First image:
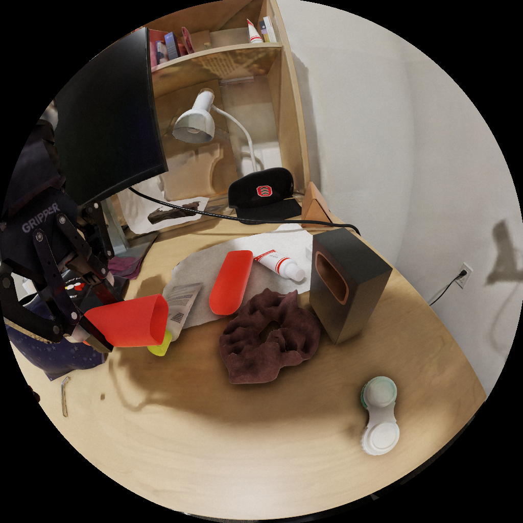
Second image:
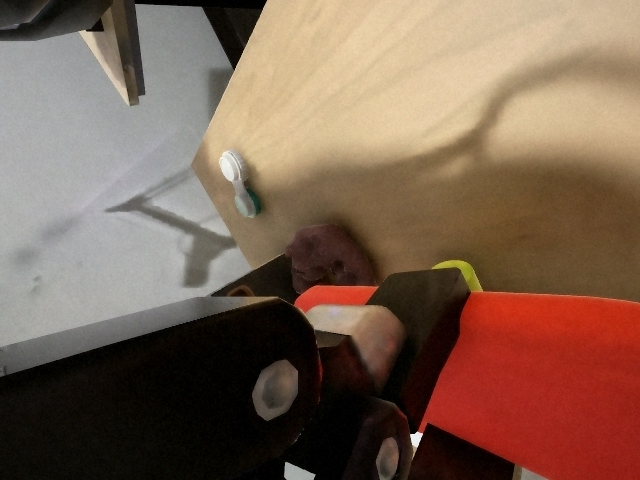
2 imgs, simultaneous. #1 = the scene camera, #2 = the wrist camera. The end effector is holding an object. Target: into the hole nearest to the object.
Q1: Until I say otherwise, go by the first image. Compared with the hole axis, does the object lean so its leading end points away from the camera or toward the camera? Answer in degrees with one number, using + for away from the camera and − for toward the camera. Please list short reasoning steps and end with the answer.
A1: If it were straight, the object would be seen about 118° from end-on
It's seen about 123° from end-on
Its rear end leans 123 - 118 = 5° away from the camera, so its leading end points toward the camera
=> -5
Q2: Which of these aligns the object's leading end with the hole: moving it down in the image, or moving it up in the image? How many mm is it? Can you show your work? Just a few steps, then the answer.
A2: Leading end at [159, 318], hole at [330, 276]
Gap along the axis ≈ 133.4 mm
Pushed straight in, it lands at [328, 269]
Its miss has a component of 7.2 px up in the image
Scale that way ≈ 1.29 px/mm
Offset = 7.2 / 1.29 = 5.6 mm
=> down, 5.6 mm
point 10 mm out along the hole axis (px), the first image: [318, 280]
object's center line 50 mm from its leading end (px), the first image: [115, 324]
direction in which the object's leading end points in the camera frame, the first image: [0.97, -0.22, 0.04]
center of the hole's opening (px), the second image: [247, 311]
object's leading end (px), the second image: [323, 329]
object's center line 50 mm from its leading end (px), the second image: [419, 354]
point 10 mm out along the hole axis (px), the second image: [250, 311]
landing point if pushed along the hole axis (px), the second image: [245, 317]
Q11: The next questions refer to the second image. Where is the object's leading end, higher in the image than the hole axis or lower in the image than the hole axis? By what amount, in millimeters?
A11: lower, 5.6 mm
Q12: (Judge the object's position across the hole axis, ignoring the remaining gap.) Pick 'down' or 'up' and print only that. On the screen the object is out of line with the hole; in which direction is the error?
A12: down
